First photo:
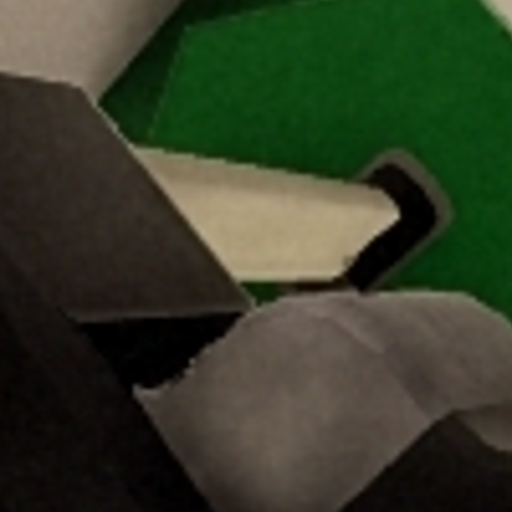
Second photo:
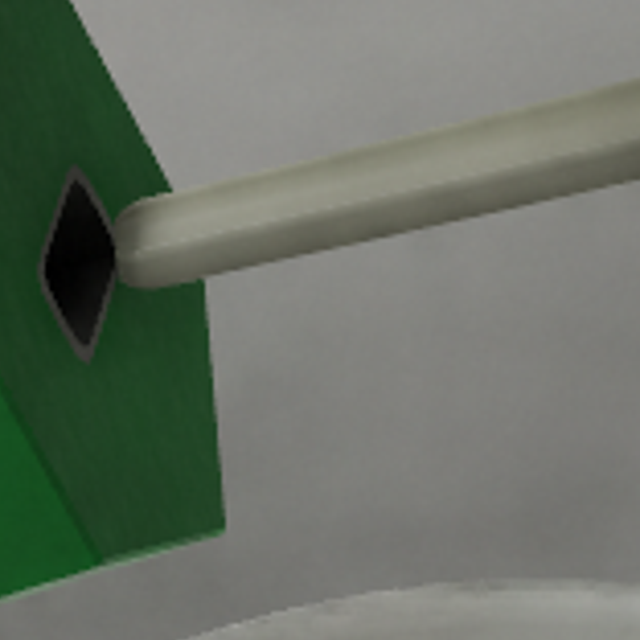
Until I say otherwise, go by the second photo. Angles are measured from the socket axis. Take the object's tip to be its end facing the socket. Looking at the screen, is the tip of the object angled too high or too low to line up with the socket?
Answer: Too high
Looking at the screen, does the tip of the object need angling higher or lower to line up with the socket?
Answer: Lower
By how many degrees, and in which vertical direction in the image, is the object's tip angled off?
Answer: 5° up
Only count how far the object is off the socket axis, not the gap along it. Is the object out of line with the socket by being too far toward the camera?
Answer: Yes
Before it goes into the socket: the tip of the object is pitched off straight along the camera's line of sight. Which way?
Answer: Toward the lens
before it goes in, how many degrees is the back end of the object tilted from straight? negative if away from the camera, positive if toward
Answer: -14°
